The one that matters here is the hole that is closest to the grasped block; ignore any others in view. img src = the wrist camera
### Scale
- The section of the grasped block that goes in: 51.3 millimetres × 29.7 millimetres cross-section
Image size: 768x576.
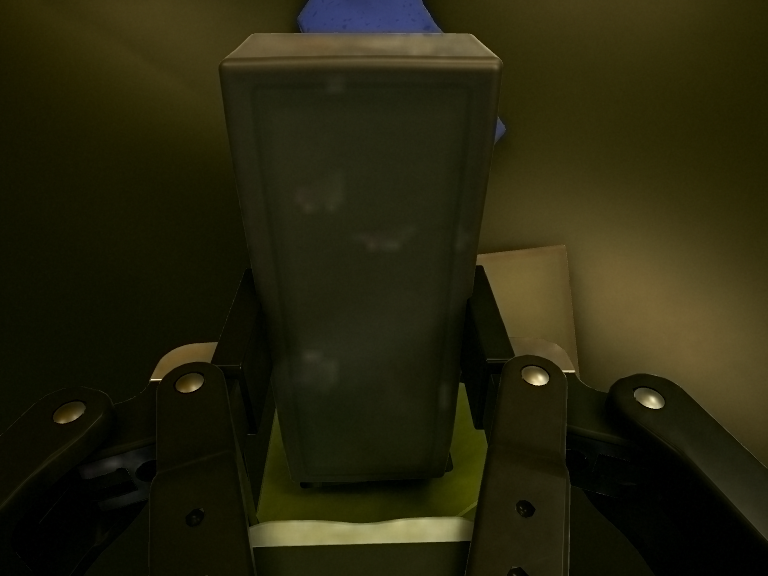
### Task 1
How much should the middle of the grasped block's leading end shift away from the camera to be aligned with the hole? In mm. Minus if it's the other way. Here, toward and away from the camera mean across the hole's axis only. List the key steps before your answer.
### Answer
Leading end at [367, 444], hole at [375, 442]
Gap along the axis ≈ 8.8 mm
Pushed straight in, it lands at [371, 461]
Its miss has a component of 17.1 px nearer to the camera
Scale that way ≈ 2.25 px/mm
Offset = 17.1 / 2.25 = 7.6 mm
Answer: 7.6
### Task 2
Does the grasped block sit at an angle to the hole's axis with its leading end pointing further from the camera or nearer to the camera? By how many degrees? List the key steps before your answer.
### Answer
Leading end at [367, 444]
50 mm back along its center line: [366, 337]
If it were straight, that would be at [345, 332]
The difference has a component of 7.3 px nearer to the camera
At about 2.13 px/mm, that's 7.3 / 2.13 = 3.4 mm
Its tail end leans asin(3.4 / 50) = 4° that way, so its leading end points further from the camera
Answer: 4° further
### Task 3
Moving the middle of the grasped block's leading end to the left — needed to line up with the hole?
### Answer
no
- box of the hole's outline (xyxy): [299, 402, 454, 489]
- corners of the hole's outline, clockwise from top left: [307, 417], [440, 402], [454, 471], [299, 489]
